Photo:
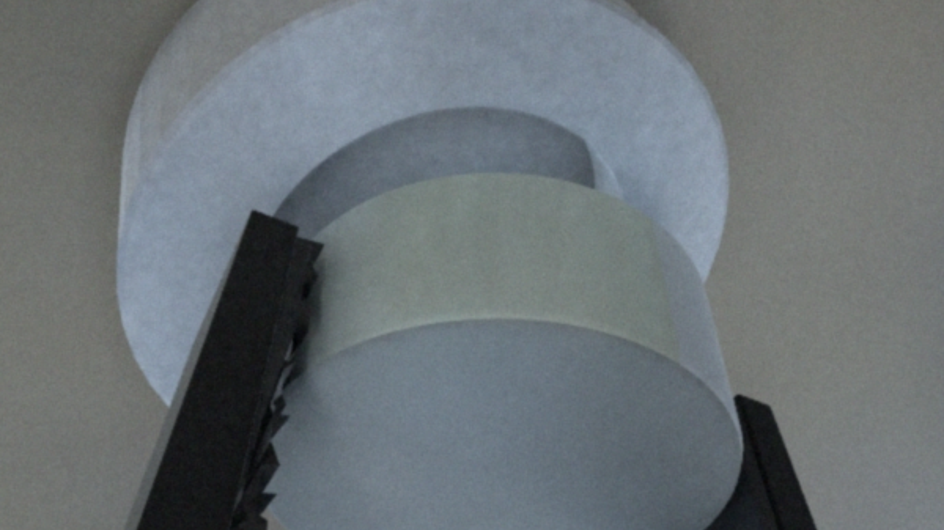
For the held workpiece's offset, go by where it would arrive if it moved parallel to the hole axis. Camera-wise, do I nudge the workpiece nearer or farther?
farther
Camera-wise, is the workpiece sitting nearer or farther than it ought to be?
nearer
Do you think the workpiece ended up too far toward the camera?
Yes
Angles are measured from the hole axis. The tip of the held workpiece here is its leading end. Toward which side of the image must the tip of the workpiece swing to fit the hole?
Left
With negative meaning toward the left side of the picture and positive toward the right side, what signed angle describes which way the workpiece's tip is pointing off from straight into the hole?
+17°
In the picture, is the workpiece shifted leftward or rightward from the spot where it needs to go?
It's shifted rightward.
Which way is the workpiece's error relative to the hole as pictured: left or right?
Right
